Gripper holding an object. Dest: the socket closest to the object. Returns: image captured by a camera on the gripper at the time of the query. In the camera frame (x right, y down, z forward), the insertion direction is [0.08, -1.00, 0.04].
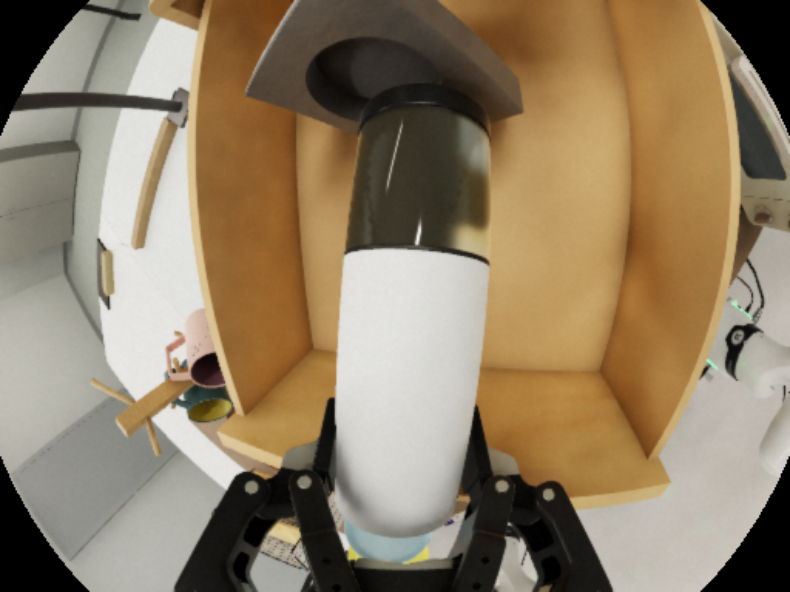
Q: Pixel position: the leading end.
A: [425, 124]

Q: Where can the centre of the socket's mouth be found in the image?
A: [372, 87]

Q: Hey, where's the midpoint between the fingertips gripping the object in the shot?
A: [401, 407]

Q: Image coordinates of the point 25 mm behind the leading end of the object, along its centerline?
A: [422, 168]

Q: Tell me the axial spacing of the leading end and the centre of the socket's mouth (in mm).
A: 10

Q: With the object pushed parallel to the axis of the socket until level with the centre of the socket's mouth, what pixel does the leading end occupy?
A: [425, 108]

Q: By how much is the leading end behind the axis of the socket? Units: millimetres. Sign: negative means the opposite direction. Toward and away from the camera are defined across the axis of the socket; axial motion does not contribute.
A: 12

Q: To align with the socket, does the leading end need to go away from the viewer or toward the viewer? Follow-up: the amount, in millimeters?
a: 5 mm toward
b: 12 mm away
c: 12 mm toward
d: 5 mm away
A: c
